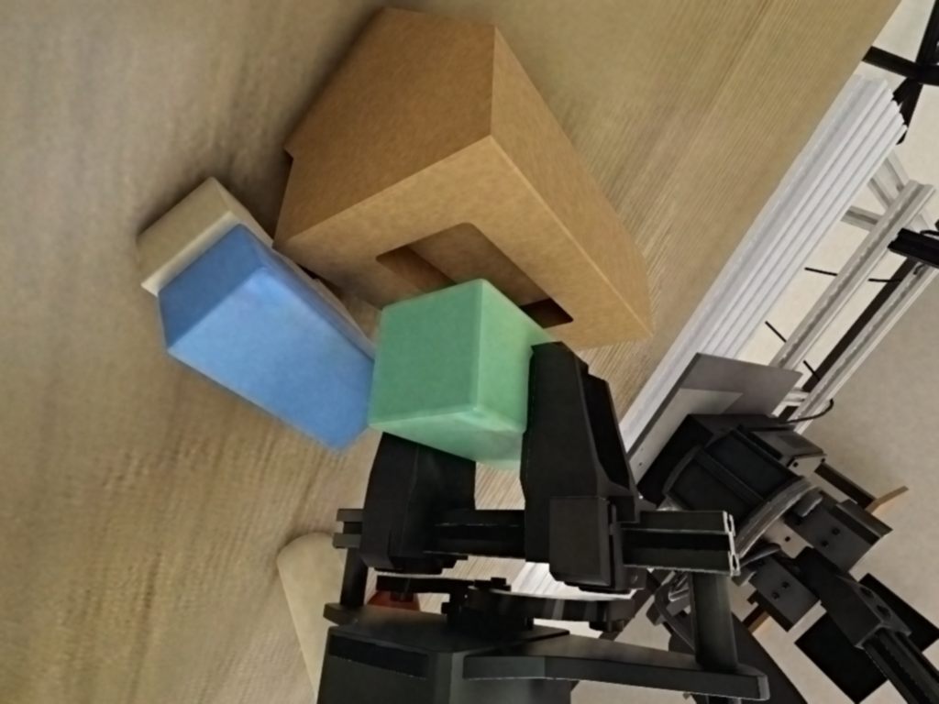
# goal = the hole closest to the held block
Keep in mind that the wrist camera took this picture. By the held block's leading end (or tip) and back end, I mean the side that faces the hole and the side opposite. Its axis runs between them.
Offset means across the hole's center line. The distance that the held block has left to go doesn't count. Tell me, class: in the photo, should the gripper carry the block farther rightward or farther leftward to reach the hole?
It should carry it farther leftward.
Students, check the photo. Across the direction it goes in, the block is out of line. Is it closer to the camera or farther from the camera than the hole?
Closer
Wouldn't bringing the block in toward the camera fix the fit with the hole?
No
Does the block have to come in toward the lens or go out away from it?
out
